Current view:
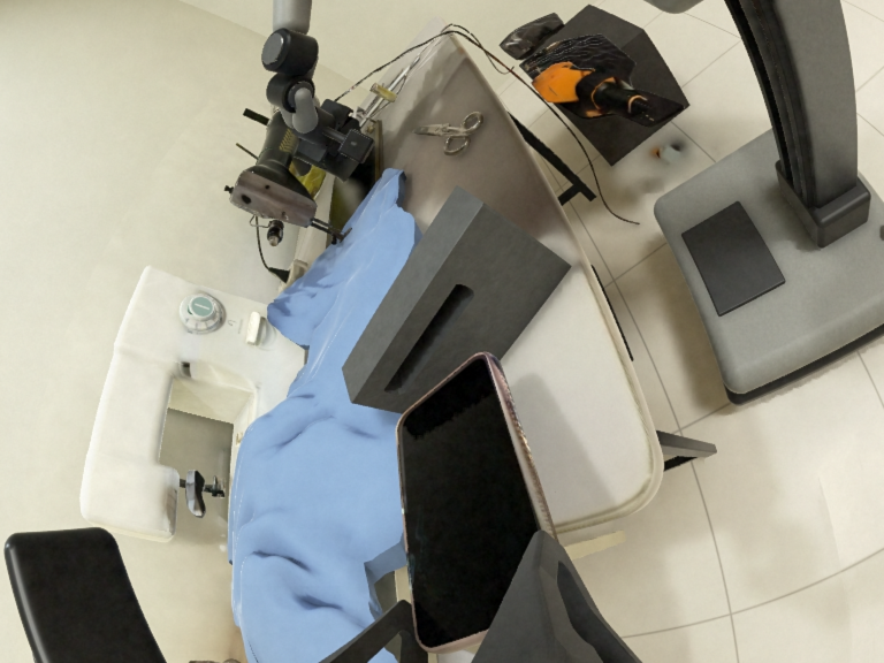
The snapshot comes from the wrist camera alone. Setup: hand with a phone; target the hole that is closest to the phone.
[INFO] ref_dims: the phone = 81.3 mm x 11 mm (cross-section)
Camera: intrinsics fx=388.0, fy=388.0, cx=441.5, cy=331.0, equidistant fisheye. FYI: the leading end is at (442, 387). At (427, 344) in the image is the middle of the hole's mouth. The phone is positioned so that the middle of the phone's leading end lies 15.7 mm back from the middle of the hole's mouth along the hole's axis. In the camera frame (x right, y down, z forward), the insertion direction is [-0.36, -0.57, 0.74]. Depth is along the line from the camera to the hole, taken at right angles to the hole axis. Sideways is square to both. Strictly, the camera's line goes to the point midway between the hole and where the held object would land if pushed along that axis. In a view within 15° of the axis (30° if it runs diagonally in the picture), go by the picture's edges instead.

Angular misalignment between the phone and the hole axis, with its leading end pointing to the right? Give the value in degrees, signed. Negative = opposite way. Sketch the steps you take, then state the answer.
Leading end at (442, 387)
50 mm back along its center line: (454, 449)
If it were straight, that would be at (476, 448)
The difference has a component of 19.5 px to the left
At about 1.88 px/mm, that's 19.5 / 1.88 = 10.4 mm
Its tail end leans asin(10.4 / 50) = 12° that way, so its leading end points to the right
Final answer: 12

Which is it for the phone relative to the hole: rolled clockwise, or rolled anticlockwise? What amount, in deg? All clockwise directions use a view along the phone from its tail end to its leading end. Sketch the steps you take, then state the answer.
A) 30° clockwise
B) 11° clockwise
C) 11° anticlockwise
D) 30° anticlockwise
Across its leading end, its midline runs from (407, 415) to (481, 355)
Matched to the hole, that would run from (415, 419) to (474, 350)
So it's rolled about 11° clockwise
Final answer: B

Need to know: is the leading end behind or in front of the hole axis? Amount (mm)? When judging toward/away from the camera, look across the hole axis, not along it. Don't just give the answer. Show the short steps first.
Leading end at (442, 387), hole at (427, 344)
Gap along the axis ≈ 15.7 mm
Pushed straight in, it lands at (434, 370)
Its miss has a component of 26.6 px away from the viewer
Scale that way ≈ 1.13 px/mm
Offset = 26.6 / 1.13 = 23.5 mm
Final answer: Behind, 23.5 mm

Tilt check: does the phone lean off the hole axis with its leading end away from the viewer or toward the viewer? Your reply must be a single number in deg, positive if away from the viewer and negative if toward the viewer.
9
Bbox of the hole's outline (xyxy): [383, 285, 473, 394]
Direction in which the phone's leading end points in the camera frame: [-0.12, -0.54, 0.83]
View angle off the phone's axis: 42°
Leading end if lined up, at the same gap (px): (436, 360)
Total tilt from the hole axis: 15°
